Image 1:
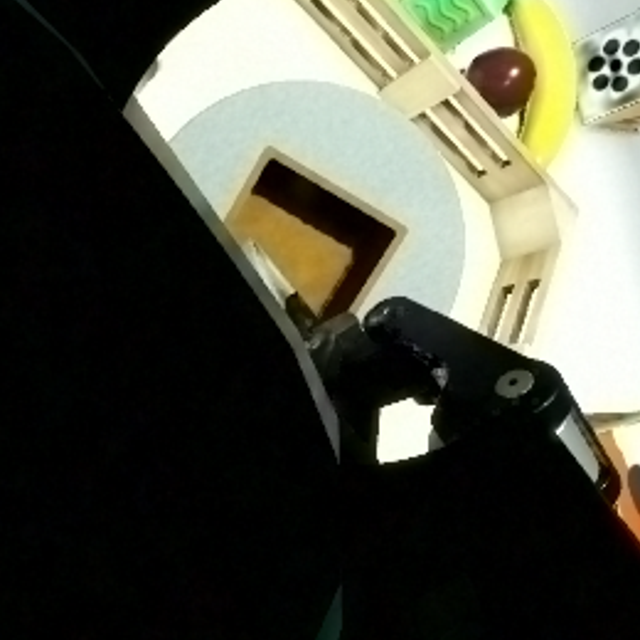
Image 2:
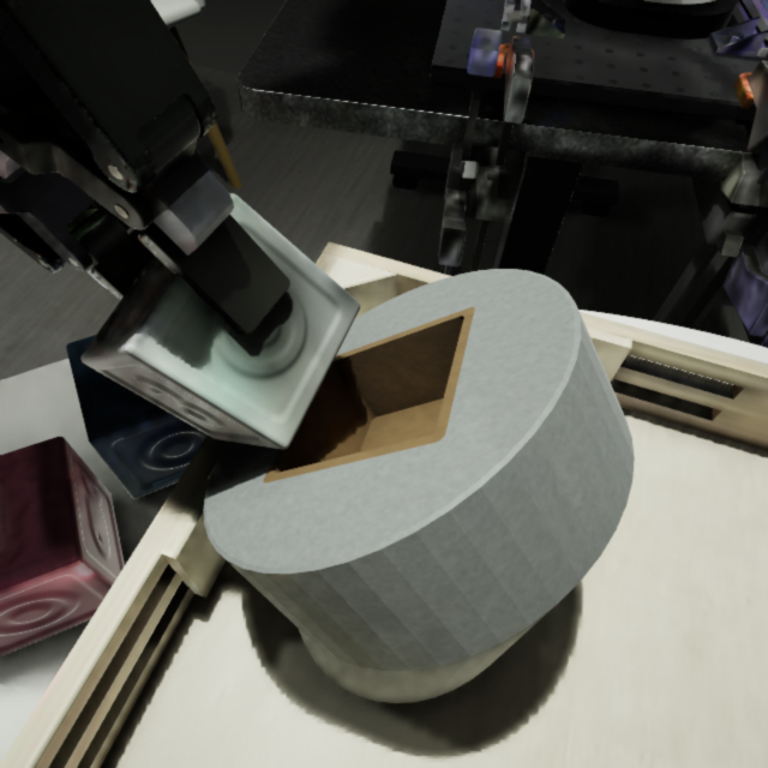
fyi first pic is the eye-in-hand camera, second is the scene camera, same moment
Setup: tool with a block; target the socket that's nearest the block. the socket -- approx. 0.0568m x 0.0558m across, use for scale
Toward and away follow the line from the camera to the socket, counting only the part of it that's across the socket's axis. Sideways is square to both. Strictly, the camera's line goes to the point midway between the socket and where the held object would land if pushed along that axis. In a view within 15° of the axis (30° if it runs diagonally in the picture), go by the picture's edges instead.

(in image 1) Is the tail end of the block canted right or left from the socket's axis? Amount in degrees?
right, 6.8°
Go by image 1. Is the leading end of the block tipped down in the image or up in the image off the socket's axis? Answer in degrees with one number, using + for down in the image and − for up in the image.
-14.2
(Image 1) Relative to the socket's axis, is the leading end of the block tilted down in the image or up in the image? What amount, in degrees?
up, 14.2°
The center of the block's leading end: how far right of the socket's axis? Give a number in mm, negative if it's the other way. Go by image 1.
-24
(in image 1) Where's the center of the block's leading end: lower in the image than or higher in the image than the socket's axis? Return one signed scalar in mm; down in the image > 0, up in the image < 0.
24
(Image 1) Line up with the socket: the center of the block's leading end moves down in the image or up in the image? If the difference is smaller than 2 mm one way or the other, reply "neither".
up
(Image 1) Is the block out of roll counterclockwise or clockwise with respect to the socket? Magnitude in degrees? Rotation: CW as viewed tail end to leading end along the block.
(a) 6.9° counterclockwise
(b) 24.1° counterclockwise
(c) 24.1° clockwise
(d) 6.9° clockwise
c
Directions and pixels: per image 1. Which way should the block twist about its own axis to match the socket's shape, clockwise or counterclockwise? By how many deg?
counterclockwise, 24.1°
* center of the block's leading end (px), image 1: [235, 326]
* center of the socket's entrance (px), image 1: [297, 258]
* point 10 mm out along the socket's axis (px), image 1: [299, 263]
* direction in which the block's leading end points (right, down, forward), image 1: [-0.13, -0.47, 0.87]
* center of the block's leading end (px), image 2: [286, 376]
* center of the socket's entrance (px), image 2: [373, 390]
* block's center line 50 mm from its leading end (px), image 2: [160, 288]
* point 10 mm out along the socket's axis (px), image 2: [356, 367]
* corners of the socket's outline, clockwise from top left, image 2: [331, 361], [464, 314], [434, 433], [273, 473]
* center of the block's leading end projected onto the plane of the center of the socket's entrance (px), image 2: [303, 398]
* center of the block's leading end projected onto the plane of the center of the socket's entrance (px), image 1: [235, 318]
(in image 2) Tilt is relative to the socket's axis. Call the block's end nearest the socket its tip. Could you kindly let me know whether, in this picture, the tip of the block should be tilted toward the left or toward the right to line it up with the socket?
The tip should be tilted toward the left.
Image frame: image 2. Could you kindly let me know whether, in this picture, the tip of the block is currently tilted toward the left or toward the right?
The tip is tilted toward the right.
